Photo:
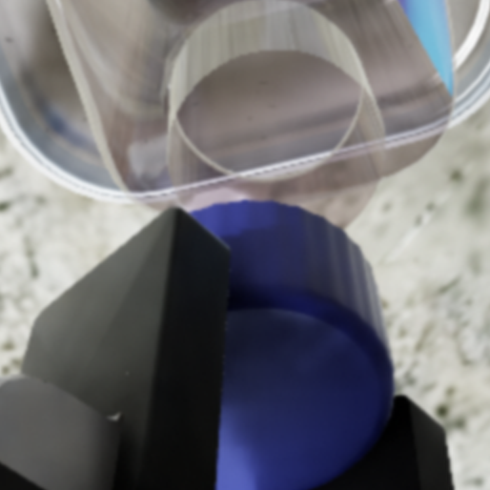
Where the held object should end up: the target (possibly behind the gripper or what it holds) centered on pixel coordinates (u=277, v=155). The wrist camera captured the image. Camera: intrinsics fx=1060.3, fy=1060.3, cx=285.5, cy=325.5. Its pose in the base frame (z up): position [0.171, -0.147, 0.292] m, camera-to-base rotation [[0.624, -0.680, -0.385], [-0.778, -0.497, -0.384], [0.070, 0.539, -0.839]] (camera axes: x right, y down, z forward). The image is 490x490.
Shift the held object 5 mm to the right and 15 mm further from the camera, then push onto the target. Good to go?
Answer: Not yet. That move goes the wrong way. Tilt the held object's rear end 5° nearer to the camera, pivoting on its leading end. Shift the held object 5 mm to the right and 15 mm nearer to the camera. Then push it straight on.

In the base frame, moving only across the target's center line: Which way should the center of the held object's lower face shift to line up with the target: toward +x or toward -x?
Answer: +x

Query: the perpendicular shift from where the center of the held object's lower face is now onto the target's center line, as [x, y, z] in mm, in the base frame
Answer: [14.7, 6.6, 0.0]

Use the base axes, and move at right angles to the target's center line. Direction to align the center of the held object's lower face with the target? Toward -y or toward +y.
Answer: +y

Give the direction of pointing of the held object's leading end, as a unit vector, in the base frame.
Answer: [0.06, 0.06, -1.00]

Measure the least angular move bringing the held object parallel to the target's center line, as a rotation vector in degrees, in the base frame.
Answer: [-3, 4, 0]
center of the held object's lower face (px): (248, 313)
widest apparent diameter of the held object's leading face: 265 px
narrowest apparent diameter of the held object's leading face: 211 px
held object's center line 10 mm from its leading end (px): (252, 368)
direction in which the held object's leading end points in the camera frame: [-0.08, -0.61, 0.79]
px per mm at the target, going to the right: 8.5
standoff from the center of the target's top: 10 mm
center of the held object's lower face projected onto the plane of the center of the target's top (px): (245, 272)
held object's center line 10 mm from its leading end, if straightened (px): (251, 362)
